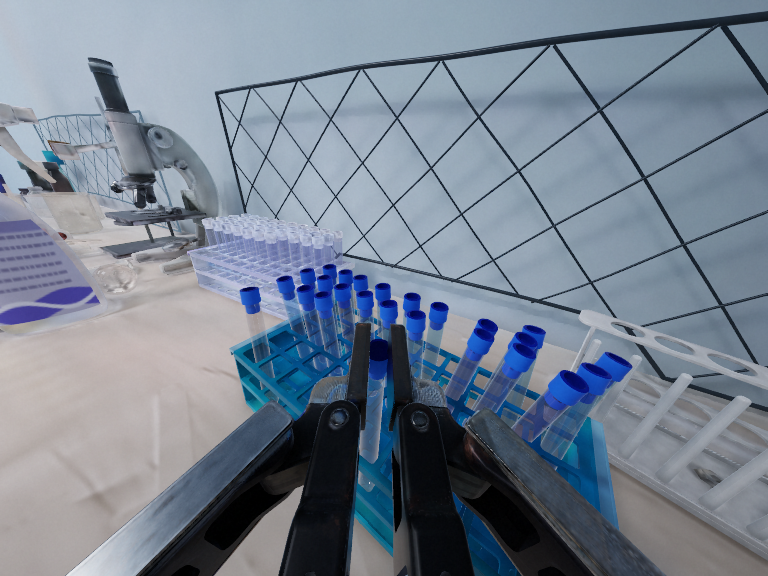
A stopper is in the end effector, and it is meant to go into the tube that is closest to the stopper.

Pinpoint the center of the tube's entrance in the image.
(372, 382)
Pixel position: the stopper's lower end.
(376, 372)
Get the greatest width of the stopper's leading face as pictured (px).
19 px
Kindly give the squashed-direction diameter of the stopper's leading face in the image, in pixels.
17 px
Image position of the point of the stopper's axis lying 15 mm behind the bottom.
(378, 354)
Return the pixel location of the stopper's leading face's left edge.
(367, 371)
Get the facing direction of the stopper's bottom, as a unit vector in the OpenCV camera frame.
[-0.06, 0.79, 0.61]
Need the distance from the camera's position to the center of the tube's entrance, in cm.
12.8 cm
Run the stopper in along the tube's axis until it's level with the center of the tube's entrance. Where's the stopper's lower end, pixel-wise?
(376, 375)
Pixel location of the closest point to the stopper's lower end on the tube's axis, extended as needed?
(373, 379)
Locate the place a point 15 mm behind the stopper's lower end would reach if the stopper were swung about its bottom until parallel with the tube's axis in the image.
(378, 349)
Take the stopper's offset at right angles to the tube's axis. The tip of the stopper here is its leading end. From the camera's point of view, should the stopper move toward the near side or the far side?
Toward the near side.
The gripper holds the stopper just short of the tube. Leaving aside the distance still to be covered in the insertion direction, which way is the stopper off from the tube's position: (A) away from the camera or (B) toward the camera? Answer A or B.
A
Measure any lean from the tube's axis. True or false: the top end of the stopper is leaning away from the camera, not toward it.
False
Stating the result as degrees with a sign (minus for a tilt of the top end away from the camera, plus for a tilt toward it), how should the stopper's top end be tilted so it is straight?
-11°
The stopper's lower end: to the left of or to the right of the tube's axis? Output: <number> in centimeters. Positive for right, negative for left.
0.18
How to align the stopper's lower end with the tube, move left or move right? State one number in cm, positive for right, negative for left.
-0.18
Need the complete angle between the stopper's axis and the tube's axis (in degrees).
11 degrees
